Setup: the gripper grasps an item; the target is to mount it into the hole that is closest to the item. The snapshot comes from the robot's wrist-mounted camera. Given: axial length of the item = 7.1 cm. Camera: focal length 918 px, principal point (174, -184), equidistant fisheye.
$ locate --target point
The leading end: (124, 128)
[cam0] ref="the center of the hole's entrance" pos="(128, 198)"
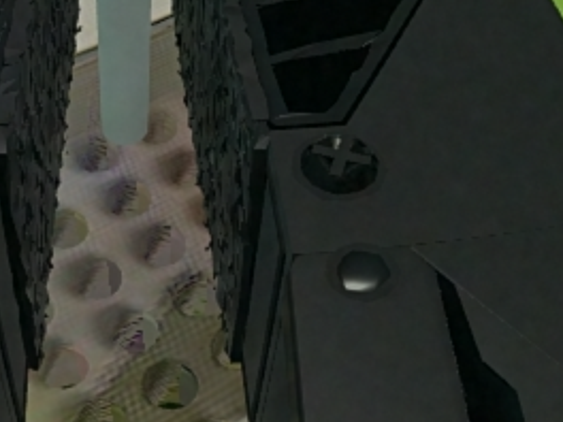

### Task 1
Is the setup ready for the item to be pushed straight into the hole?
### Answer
Yes. It's lined up and straight, so slide it straight in.
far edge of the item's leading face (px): (123, 111)
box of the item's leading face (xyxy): [102, 111, 147, 146]
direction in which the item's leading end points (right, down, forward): [-0.03, 0.84, 0.54]
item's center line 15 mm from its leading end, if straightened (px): (121, 72)
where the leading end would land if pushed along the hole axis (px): (129, 199)
